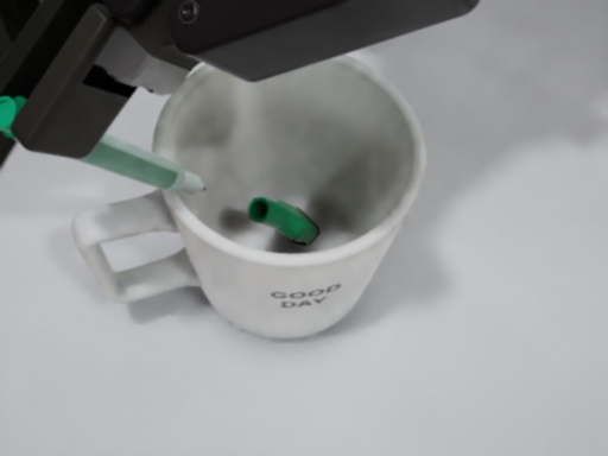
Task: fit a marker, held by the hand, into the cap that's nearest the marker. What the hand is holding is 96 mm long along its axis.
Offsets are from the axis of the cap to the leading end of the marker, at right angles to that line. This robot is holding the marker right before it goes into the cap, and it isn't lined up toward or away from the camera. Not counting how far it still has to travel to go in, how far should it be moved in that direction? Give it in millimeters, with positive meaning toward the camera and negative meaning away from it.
+6.0 mm
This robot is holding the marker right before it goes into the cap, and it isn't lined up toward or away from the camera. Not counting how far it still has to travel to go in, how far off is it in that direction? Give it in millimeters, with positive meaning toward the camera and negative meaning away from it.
-6.0 mm
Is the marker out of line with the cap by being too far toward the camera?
No
